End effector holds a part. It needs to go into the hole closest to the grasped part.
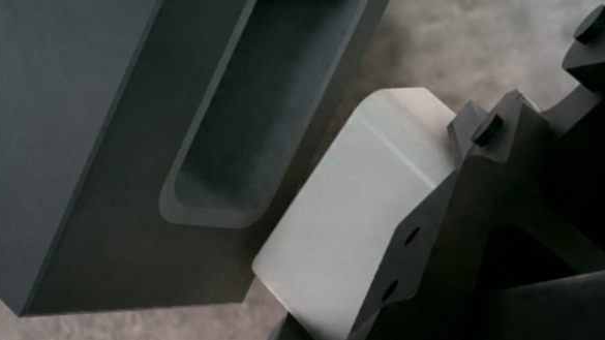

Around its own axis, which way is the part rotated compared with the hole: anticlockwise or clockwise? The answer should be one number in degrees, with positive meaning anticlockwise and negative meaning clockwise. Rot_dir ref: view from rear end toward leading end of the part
12.0
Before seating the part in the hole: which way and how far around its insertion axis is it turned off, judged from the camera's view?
counterclockwise 12.0°
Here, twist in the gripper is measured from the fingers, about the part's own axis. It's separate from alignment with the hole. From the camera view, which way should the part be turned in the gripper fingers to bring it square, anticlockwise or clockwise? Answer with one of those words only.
clockwise
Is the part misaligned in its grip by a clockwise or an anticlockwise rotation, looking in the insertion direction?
Anticlockwise
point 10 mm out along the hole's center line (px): (310, 110)
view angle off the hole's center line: 53.1 deg
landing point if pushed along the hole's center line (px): (308, 162)
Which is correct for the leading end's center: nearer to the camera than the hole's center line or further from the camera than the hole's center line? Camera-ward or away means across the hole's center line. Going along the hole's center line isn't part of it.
further
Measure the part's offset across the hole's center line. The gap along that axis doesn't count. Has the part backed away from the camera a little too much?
Yes
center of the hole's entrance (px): (271, 89)
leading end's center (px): (337, 180)
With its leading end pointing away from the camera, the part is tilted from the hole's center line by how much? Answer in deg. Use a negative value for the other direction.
-8.9
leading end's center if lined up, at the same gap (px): (304, 107)
